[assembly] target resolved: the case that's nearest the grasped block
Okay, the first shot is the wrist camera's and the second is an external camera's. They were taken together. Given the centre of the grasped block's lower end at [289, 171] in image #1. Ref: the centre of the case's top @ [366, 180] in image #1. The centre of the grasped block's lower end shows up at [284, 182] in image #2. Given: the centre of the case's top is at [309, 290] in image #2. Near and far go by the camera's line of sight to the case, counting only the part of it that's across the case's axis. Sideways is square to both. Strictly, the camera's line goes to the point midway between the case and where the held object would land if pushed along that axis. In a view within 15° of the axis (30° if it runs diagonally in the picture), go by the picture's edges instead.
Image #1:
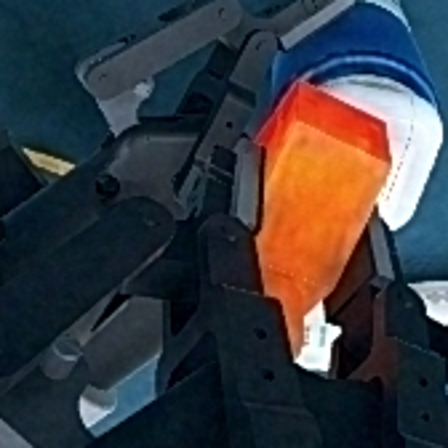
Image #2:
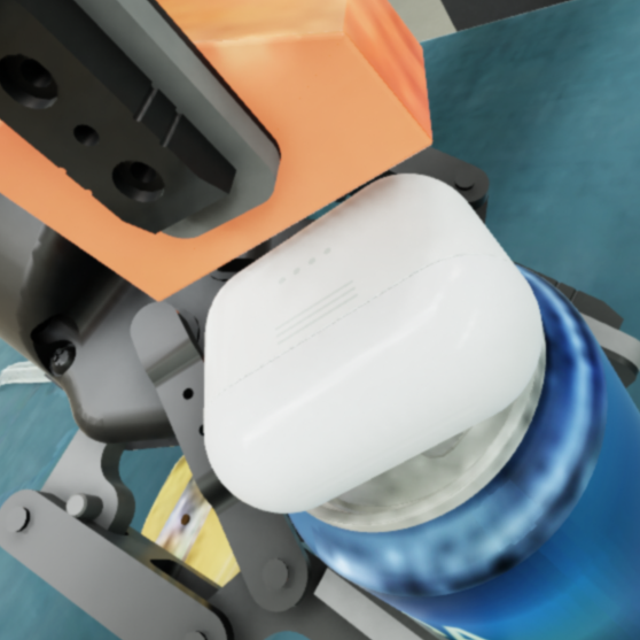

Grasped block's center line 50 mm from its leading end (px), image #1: [283, 298]
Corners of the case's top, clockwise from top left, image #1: [331, 117], [437, 135], [397, 234], [299, 221]
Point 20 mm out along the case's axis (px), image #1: [375, 219]
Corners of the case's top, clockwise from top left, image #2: [206, 288], [394, 161], [474, 292], [204, 450]
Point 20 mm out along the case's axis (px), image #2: [223, 202]
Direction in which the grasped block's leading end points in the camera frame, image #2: [0.66, 0.59, 0.47]
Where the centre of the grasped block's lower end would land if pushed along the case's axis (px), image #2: [297, 198]
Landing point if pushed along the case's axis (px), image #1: [289, 163]
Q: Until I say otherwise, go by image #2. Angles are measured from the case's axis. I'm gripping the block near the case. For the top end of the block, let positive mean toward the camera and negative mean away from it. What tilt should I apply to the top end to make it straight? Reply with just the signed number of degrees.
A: 3
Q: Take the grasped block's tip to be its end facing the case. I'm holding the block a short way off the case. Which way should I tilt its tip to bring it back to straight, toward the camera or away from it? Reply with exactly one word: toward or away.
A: away
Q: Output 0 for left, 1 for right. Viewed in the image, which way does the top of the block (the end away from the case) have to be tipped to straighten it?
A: 1
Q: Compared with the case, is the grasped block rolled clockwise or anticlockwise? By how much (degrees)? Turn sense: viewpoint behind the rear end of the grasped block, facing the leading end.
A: Clockwise, 17 degrees
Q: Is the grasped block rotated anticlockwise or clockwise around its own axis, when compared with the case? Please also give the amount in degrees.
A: Clockwise, 17 degrees
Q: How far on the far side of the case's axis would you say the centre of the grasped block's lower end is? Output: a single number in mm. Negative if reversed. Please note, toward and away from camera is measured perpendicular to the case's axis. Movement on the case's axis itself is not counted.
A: 24.0
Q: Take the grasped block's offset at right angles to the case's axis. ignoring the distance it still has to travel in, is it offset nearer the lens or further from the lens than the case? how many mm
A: further from the lens, 24.0 mm
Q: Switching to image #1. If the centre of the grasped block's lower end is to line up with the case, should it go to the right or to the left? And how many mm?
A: Right, 23.3 mm
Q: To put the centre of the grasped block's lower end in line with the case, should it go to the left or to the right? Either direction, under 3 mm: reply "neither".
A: Right
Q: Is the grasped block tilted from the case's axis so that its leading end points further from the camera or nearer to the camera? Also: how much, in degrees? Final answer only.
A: Nearer, 5 degrees
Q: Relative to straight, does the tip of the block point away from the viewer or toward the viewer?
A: toward
